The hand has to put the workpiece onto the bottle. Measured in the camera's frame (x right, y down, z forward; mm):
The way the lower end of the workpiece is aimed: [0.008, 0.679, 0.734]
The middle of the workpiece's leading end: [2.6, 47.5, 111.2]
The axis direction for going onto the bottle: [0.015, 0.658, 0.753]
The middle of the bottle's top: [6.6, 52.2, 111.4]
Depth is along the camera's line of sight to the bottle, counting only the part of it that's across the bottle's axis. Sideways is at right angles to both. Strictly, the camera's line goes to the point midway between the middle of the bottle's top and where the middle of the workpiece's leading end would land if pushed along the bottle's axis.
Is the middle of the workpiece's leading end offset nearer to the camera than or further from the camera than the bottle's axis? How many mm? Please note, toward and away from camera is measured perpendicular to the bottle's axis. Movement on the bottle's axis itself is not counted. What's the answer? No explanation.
further, 3.1 mm

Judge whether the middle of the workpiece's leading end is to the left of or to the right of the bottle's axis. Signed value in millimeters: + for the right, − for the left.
-4.3

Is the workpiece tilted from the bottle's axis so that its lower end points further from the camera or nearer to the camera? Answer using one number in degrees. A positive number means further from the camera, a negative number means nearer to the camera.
-2
